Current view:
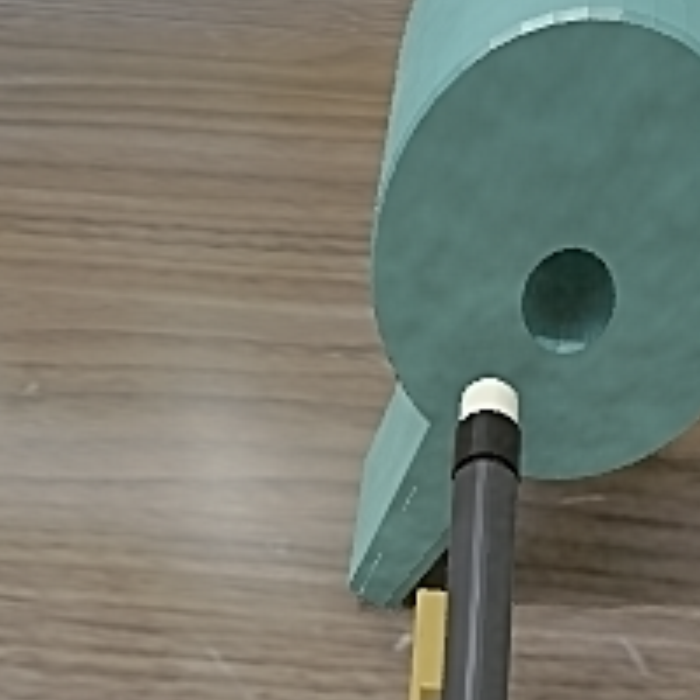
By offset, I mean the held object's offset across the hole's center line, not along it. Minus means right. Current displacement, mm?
8 mm

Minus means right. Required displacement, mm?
-8 mm

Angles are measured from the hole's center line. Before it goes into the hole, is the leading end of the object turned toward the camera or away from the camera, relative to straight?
toward
